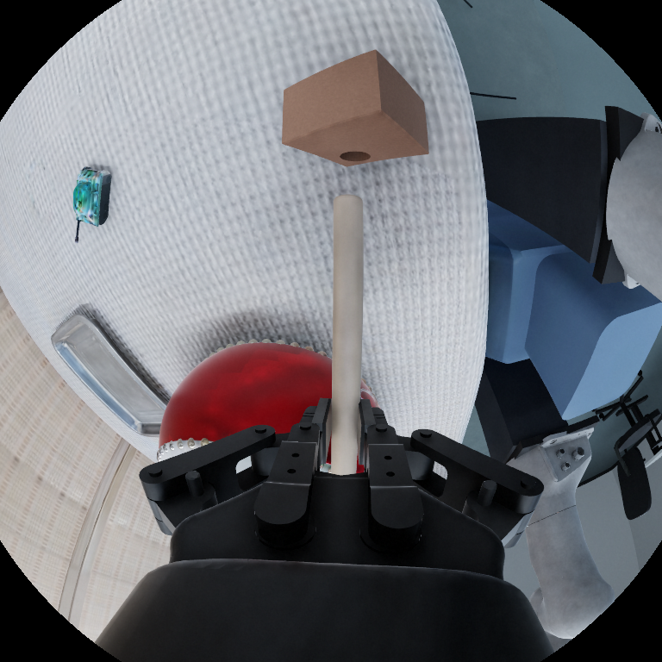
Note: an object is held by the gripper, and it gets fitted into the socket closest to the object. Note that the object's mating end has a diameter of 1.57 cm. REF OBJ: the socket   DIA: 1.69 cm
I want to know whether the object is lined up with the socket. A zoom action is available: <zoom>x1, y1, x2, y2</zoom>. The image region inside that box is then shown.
<zoom>230, 100, 430, 300</zoom>
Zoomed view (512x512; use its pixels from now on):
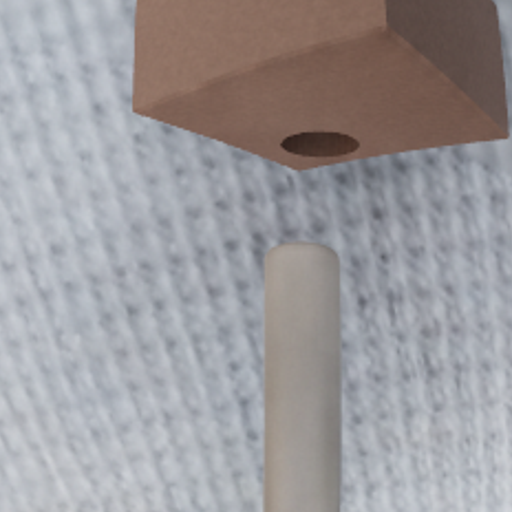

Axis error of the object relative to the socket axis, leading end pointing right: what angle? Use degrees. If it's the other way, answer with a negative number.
+0.1

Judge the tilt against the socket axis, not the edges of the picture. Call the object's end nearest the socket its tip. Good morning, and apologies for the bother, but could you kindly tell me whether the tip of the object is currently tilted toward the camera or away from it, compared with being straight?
Away

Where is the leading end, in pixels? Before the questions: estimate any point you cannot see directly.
[301, 250]

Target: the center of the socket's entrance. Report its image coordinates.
[320, 144]

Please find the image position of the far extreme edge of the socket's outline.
[320, 157]

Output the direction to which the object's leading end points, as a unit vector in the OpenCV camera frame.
[0.00, -0.99, -0.14]

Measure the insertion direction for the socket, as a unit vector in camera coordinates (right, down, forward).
[-0.01, -0.96, -0.29]

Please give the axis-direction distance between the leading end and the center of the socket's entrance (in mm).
25.3

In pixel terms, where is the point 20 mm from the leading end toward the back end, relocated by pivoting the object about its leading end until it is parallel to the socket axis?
[302, 344]

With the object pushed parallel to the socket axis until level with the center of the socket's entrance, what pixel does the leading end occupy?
[299, 139]
